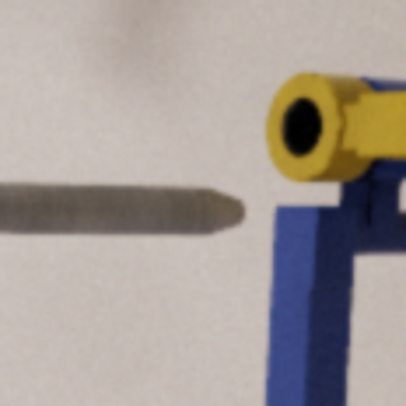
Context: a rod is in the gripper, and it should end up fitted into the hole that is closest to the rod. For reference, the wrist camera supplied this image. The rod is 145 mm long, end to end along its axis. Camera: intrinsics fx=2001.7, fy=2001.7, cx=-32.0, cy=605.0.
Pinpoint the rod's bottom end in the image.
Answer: [236, 212]
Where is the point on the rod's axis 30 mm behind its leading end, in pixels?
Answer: [34, 208]
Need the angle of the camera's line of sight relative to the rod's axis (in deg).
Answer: 53°
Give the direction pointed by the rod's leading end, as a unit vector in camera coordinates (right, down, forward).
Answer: [0.87, -0.08, 0.48]
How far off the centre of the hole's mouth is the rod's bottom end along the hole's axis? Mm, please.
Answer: 14.0 mm
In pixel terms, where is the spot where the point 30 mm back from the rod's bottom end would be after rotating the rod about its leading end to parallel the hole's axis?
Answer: [48, 210]
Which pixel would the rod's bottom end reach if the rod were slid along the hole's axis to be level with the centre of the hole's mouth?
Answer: [316, 213]
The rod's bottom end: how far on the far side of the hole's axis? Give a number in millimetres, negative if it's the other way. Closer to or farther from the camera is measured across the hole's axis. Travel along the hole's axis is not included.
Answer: -3.8
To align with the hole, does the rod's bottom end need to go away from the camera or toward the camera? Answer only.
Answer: Away
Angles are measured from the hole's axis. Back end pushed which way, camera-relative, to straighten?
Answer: Toward the camera.
